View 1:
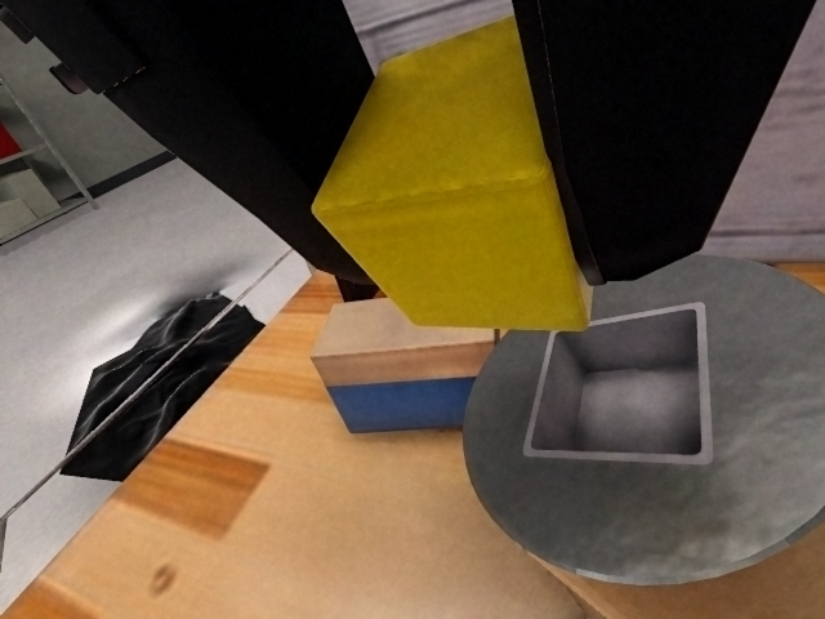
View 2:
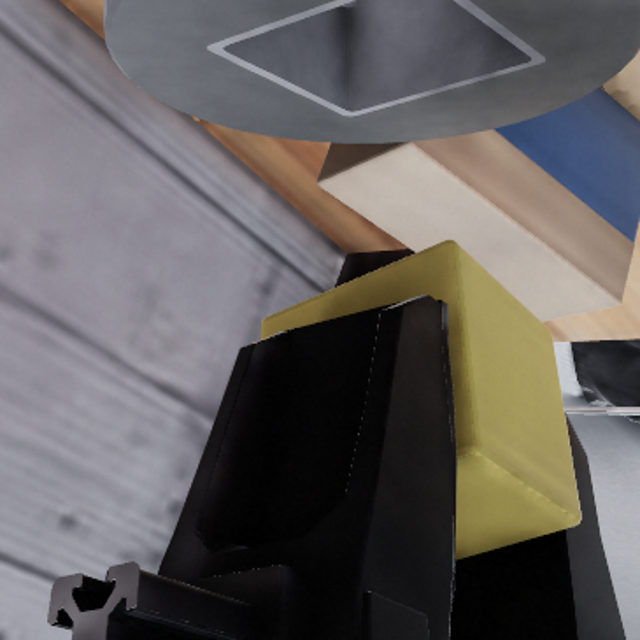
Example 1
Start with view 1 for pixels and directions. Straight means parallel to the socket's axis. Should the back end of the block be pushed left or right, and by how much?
Left, 7.6°
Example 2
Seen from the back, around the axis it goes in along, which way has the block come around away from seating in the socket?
Clockwise
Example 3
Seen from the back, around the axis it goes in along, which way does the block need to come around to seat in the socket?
Counterclockwise
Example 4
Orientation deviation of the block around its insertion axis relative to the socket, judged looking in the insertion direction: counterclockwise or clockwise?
clockwise
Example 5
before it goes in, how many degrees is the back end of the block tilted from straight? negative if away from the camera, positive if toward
+20.5°
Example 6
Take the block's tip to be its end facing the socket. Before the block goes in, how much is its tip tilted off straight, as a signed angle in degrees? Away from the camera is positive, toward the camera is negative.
+20.5°
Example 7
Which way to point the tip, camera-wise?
Toward the camera.
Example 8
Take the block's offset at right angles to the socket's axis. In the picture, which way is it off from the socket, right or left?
left
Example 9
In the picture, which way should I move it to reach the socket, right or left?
right
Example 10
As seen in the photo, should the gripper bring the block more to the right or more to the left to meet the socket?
It should bring it more to the right.
